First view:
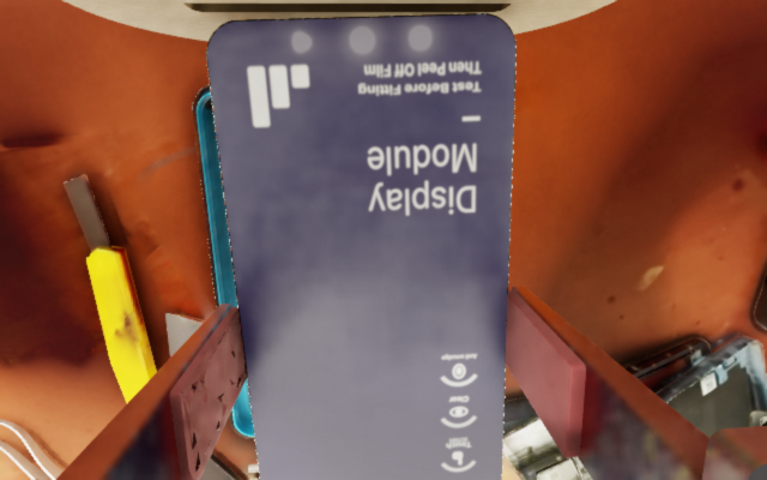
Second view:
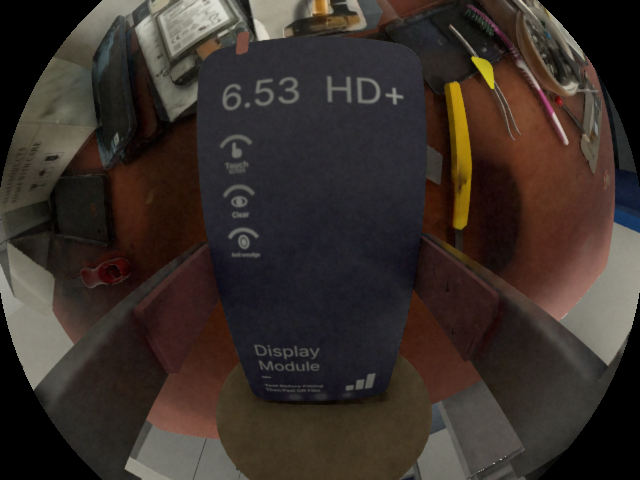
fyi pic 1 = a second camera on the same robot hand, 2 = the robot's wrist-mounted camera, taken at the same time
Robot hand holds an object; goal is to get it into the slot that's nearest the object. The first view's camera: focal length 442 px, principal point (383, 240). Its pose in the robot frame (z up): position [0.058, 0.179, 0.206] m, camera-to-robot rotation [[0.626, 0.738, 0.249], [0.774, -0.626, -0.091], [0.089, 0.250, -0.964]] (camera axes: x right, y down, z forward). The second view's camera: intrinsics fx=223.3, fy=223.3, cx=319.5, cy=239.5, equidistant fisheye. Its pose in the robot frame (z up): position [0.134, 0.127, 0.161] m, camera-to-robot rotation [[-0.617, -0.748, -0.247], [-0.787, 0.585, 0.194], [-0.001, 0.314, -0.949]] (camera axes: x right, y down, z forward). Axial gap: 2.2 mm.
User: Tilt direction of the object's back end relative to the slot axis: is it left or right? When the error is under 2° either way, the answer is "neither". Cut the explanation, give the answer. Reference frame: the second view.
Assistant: neither
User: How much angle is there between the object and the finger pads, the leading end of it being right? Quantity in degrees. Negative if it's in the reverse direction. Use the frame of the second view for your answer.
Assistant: 0
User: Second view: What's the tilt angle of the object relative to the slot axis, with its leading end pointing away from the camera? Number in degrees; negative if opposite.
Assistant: 0
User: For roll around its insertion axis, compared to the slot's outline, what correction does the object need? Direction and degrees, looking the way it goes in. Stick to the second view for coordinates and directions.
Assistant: Clockwise 2°
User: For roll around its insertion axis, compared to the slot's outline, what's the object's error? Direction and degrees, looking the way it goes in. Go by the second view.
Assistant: Counterclockwise 2°
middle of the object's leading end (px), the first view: (362, 19)
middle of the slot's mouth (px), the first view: (351, 8)
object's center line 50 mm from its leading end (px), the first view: (371, 221)
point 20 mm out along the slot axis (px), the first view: (355, 96)
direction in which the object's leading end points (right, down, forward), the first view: [-0.04, -0.97, -0.25]
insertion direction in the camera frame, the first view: [-0.02, -0.97, -0.25]
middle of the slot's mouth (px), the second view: (324, 399)
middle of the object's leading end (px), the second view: (320, 396)
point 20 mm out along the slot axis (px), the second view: (324, 380)
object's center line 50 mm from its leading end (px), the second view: (317, 336)
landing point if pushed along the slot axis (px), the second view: (320, 398)
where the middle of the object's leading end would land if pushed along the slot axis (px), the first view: (362, 9)
